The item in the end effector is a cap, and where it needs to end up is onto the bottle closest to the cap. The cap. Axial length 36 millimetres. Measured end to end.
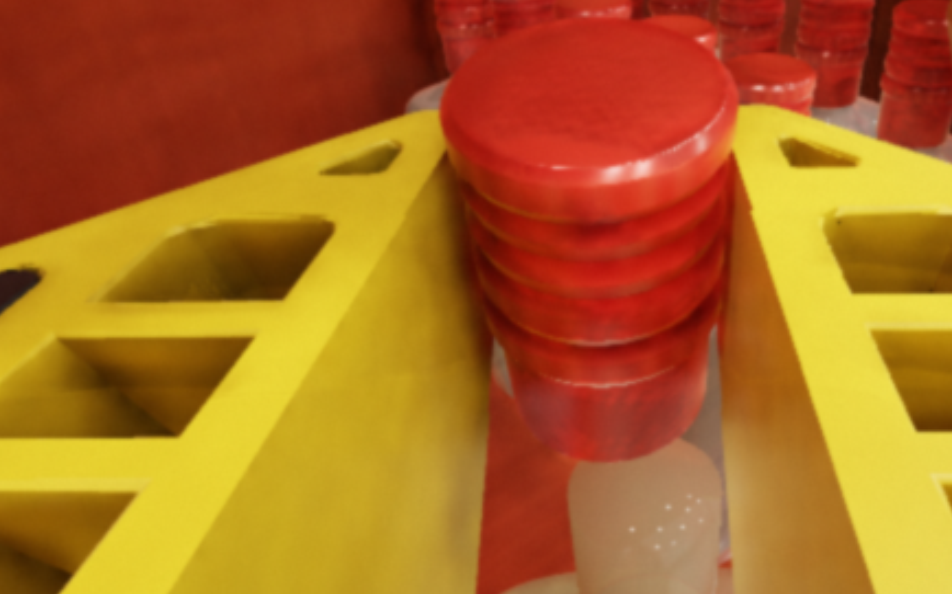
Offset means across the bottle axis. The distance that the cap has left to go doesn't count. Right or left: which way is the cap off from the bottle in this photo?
It's off to the left.
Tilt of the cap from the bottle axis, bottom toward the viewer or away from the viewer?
Away
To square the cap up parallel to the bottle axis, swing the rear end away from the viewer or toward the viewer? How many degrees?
10° away
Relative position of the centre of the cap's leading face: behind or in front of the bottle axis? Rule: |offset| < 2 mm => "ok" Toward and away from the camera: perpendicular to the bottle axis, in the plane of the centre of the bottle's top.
Behind
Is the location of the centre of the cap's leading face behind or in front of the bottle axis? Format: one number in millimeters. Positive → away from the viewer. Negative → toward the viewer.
2.5
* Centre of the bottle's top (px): [644, 488]
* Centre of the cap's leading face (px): [610, 383]
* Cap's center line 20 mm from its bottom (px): [600, 247]
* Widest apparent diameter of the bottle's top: 156 px
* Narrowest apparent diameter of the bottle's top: 121 px
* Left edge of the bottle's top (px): [566, 492]
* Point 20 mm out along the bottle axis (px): [641, 361]
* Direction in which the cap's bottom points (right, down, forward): [0.02, 0.67, 0.74]
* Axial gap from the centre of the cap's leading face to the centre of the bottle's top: 14.8 mm
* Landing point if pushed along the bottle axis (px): [615, 474]
